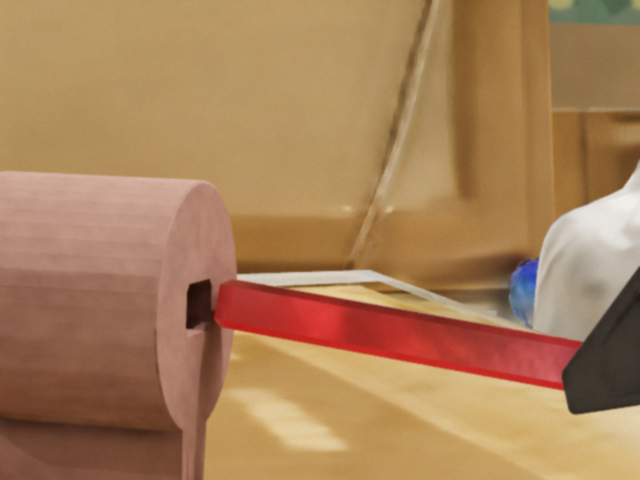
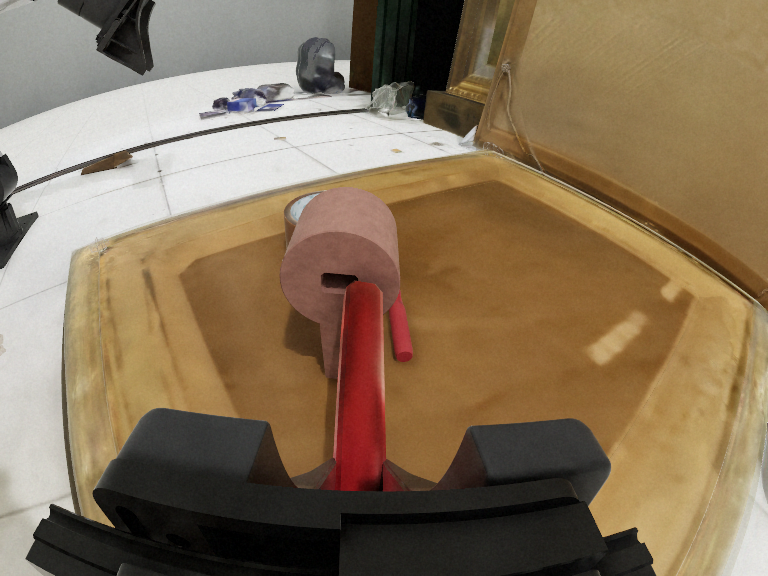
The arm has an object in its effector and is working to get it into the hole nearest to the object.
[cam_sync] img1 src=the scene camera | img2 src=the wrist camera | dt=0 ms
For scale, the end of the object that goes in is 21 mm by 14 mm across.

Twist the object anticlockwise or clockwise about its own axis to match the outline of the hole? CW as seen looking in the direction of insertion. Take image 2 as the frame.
Anticlockwise
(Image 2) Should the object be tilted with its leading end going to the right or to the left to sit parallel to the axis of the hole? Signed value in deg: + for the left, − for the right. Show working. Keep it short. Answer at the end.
Leading end at (363, 288)
50 mm back along its center line: (360, 360)
If it were straight, that would be at (359, 352)
The difference has a component of 1.9 px to the right
At about 2.06 px/mm, that's 1.9 / 2.06 = 0.9 mm
Its tail end leans asin(0.9 / 50) = 1° that way, so its leading end points to the left
Final answer: -1
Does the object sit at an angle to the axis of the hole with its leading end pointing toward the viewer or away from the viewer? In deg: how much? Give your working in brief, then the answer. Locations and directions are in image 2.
If it were straight, the object would be seen about 38° from end-on
It's seen about 45° from end-on
Its tail end leans 45 - 38 = 7° away from the viewer, so its leading end points toward the viewer
Final answer: Toward, 7 degrees
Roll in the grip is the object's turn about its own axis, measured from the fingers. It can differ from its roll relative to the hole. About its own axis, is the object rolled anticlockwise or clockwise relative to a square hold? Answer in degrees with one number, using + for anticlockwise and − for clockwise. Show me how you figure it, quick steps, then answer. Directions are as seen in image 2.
Across its leading end, its midline runs from (351, 286) to (375, 290)
Square in the fingers, that would run from (350, 287) to (375, 288)
So it's rolled about 10° clockwise
Final answer: -10
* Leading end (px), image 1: (222, 301)
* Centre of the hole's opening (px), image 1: (199, 307)
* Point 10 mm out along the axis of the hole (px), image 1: (232, 309)
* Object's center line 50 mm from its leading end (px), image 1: (390, 332)
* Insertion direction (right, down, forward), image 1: [-0.96, -0.05, 0.26]
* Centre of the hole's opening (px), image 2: (339, 284)
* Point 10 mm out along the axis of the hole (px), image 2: (337, 294)
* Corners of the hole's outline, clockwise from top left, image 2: (320, 272), (358, 275), (356, 295), (320, 292)
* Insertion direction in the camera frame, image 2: [-0.01, -0.62, 0.79]
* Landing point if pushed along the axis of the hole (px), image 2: (363, 285)
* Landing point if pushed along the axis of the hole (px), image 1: (214, 301)
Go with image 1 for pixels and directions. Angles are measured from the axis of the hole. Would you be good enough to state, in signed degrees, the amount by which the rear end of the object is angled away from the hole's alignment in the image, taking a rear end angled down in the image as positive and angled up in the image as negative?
+6°
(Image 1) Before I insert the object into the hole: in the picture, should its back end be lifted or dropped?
Lifted
